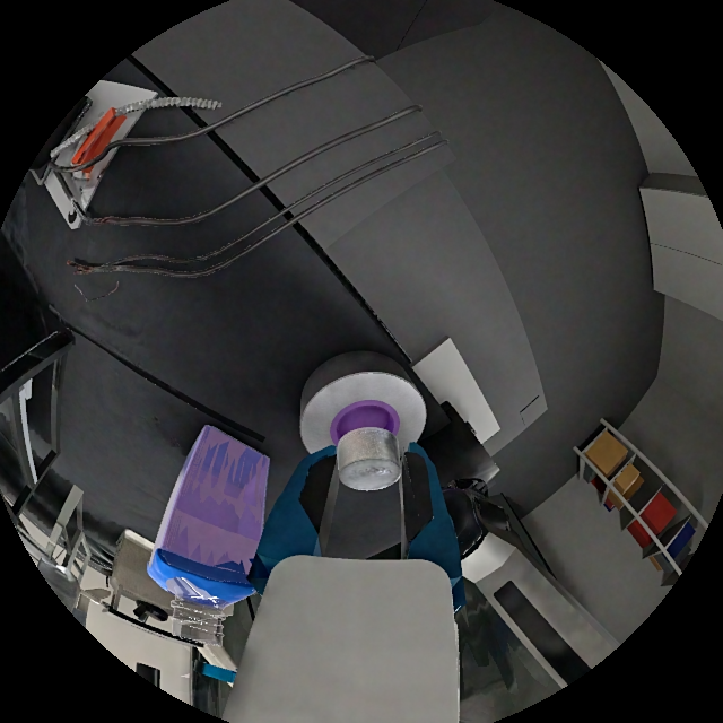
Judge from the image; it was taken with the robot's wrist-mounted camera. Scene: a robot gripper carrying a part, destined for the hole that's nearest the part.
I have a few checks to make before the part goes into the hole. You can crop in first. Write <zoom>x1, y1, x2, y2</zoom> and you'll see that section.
<zoom>280, 360, 430, 510</zoom>
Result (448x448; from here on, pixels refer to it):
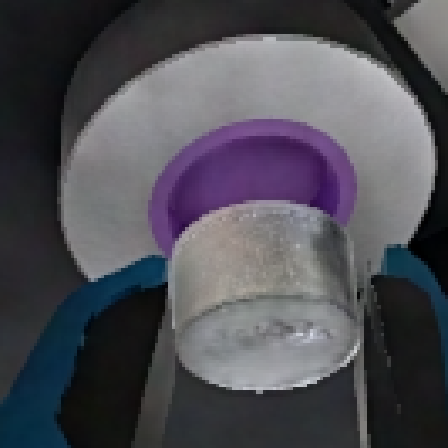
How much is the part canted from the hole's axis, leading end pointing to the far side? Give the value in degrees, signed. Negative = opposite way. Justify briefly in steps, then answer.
Leading end at x=262, y=260
20 mm back along its center line: x=267, y=334
If it were straight, that would be at x=280, y=325
The difference has a component of 6.9 px to the far side
At about 3.02 px/mm, that's 6.9 / 3.02 = 2.3 mm
Its tail end leans asin(2.3 / 20) = 7° that way, so its leading end points to the near side
=> -7
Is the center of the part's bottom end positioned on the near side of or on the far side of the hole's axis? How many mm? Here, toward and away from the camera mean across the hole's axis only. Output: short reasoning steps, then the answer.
Leading end at x=262, y=260, hole at x=254, y=207
Gap along the axis ≈ 28.9 mm
Pushed straight in, it lands at x=240, y=181
Its miss has a component of 28.5 px to the near side
Scale that way ≈ 2.96 px/mm
Offset = 28.5 / 2.96 = 9.6 mm
=> near side, 9.6 mm
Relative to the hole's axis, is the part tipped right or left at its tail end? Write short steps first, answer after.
Leading end at x=262, y=260
20 mm back along its center line: x=267, y=334
If it were straight, that would be at x=280, y=325
The difference has a component of 15.3 px left
At about 4.84 px/mm, that's 15.3 / 4.84 = 3.2 mm
Its tail end leans asin(3.2 / 20) = 9° that way, so its leading end points right
=> left
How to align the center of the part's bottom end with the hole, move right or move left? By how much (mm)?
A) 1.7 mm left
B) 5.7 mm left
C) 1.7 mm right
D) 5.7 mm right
C
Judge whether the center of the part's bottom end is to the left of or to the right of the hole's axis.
left
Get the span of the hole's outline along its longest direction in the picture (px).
176 px
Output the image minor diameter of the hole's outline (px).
132 px
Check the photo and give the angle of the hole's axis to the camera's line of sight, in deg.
42 degrees
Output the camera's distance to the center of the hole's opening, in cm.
20.8 cm
